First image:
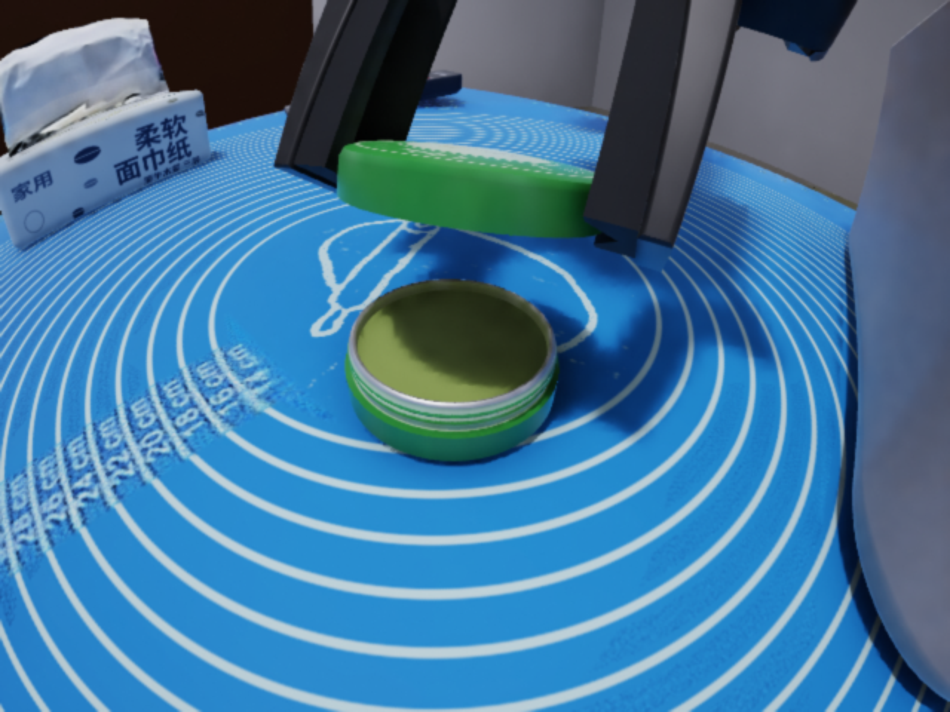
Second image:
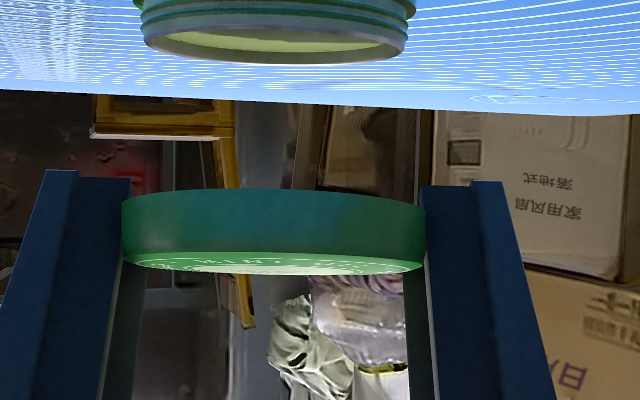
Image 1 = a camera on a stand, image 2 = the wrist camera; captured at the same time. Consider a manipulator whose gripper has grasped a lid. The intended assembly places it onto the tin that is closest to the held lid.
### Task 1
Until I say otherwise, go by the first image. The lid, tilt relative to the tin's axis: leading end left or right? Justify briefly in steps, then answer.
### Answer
Leading end at [471, 201]
10 mm back along its center line: [479, 145]
If it were straight, that would be at [474, 146]
The difference has a component of 5.1 px right
At about 6.02 px/mm, that's 5.1 / 6.02 = 0.8 mm
Its tail end leans asin(0.8 / 10) = 5° that way, so its leading end points left
So: left

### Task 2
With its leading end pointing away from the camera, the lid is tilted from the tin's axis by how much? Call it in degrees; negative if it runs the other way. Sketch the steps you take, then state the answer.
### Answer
If it were straight, the lid would be seen about 69° from end-on
It's seen about 80° from end-on
Its tail end leans 80 - 69 = 11° away from the camera, so its leading end points towards the camera
So: -11

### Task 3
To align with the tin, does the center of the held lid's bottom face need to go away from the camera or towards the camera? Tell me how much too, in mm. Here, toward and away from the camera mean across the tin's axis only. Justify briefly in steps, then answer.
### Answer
The first image: leading end at [471, 201], tin at [452, 330]
The second image: leading end at [275, 212], tin at [275, 50]
Let g be the gap along the axis, d the offset away from the first image's camera, and s the offset to the right in the first image
s ≈ 2.5 mm
In the first image it looks 22.5 mm out along the axis: 0.8 g + 0.6 d - 0.01 s = 22.5
In the second image it looks 24.4 mm out along the axis: 0.99 g - 0.12 d - 0.06 s = 24.4
Solving: g = 25.3 mm, d = 3.9 mm
So: towards, 3.9 mm
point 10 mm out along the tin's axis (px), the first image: [454, 287]
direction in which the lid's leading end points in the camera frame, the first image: [-0.13, 0.87, 0.48]
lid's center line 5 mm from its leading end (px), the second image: [274, 244]
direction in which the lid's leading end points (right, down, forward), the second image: [0.02, -0.99, 0.15]
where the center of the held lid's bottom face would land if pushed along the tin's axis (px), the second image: [278, 46]
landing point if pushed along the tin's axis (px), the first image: [465, 319]

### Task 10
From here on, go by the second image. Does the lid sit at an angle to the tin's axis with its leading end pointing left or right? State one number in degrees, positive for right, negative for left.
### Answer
1
